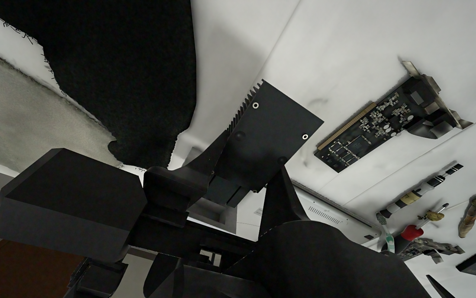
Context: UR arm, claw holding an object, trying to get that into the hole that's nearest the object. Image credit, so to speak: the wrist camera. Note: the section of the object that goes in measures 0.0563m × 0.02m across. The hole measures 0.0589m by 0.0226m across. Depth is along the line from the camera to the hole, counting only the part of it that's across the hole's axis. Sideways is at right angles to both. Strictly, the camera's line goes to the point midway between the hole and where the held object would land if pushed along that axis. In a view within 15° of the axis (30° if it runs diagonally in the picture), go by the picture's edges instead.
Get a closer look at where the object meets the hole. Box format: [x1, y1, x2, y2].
[110, 70, 310, 270]
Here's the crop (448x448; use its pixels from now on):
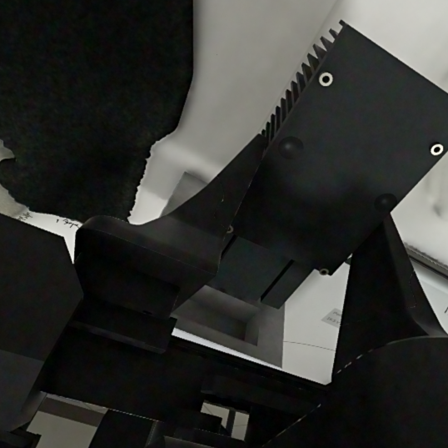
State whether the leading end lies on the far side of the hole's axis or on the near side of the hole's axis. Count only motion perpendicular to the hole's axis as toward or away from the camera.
far side
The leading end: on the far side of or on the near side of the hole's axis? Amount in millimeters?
15.9 mm to the far side
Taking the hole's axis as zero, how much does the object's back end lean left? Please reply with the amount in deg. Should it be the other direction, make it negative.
3.5
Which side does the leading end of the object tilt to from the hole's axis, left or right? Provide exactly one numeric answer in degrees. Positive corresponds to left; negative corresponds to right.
-3.5
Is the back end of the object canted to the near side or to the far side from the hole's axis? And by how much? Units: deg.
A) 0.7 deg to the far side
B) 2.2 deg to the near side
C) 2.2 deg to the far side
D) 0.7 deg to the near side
C
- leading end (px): (235, 277)
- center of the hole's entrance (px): (212, 307)
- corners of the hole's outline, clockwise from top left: (167, 268), (261, 308), (257, 346), (151, 305)
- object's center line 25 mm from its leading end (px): (256, 248)
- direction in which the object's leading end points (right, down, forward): [-0.51, 0.74, 0.44]
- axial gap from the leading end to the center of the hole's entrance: 10.9 mm
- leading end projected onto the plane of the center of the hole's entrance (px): (226, 288)
